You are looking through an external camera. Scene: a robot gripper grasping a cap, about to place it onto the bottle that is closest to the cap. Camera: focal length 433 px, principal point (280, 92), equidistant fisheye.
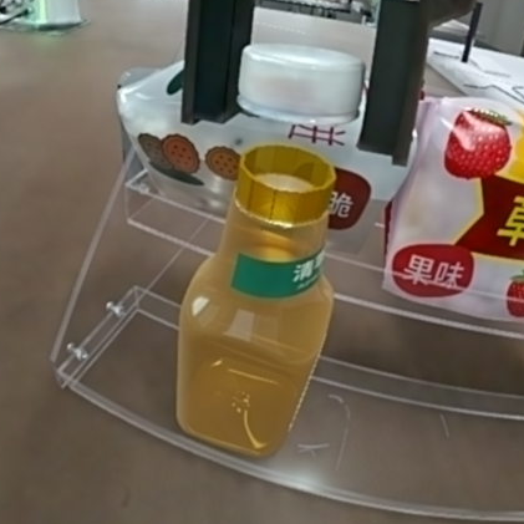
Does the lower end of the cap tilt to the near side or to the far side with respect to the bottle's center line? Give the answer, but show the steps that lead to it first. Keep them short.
If it were straight, the cap would be seen about 70° from end-on
It's seen about 75° from end-on
Its back end leans 75 - 70 = 5° to the far side, so its lower end points to the near side
=> Near side

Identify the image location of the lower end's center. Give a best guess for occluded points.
(298, 106)

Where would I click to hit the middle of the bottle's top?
(288, 165)

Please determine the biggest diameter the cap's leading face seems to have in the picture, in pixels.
123

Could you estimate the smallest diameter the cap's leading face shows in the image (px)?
33

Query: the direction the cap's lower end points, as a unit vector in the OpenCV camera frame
[-0.11, 0.97, 0.23]

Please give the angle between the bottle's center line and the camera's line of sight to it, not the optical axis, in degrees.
62

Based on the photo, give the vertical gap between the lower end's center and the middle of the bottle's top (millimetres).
21.8

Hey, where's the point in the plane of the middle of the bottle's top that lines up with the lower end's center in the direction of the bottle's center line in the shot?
(287, 166)
